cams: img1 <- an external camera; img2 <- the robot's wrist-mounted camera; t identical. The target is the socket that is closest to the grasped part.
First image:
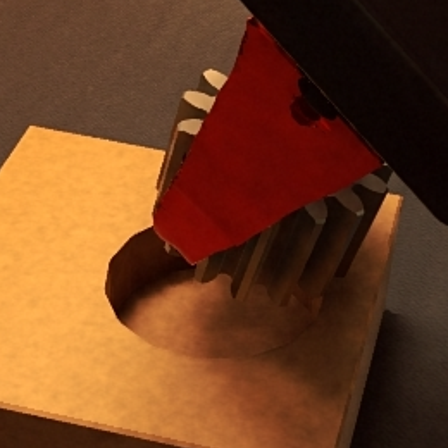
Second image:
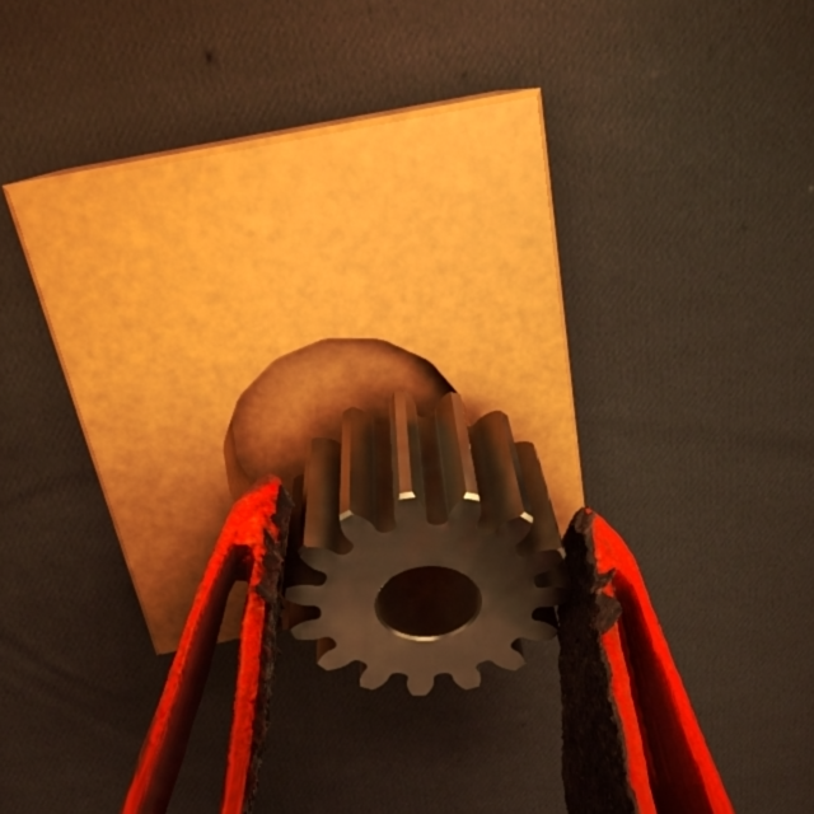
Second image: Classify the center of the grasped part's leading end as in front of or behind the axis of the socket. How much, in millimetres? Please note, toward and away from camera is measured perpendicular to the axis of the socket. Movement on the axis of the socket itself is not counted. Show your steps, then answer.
The second image: leading end at (418, 492), socket at (350, 458)
The first image: leading end at (254, 224), socket at (215, 281)
Let g be the gap along the axis, d the offset away from the second image's camera, and s the offset to the right in the second image
s ≈ 10.5 mm
In the second image it looks 6.9 mm out along the axis: 0.4 g + 0.91 d - 0.08 s = 6.9
In the first image it looks 11.9 mm out along the axis: 0.75 g - 0.17 d + 0.64 s = 11.9
Solving: g = 8.0 mm, d = 5.0 mm
Answer: 5.0 mm behind
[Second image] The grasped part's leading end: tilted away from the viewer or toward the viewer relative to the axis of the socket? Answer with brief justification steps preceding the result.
Leading end at (418, 492)
20 mm back along its center line: (426, 578)
If it were straight, that would be at (433, 551)
The difference has a component of 28.0 px away from the viewer
At about 5.82 px/mm, that's 28.0 / 5.82 = 4.8 mm
Its rear end leans asin(4.8 / 20) = 14° that way, so its leading end points toward the viewer
Answer: Toward
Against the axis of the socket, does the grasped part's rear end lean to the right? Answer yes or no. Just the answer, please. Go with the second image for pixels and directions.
No
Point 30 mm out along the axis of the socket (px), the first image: (219, 159)
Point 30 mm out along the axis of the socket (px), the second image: (358, 540)
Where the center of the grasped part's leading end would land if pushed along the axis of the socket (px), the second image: (413, 473)
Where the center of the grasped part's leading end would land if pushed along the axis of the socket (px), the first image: (252, 254)
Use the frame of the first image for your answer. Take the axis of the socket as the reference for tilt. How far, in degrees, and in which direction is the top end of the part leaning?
12° to the right
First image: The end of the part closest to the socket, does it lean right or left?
It leans left.
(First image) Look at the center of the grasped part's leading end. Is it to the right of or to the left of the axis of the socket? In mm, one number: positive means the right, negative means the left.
7.4
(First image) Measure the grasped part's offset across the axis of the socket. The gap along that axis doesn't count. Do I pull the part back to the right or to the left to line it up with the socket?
left
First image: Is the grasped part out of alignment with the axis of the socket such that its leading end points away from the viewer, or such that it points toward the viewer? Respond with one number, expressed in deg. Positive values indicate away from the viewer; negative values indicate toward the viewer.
8
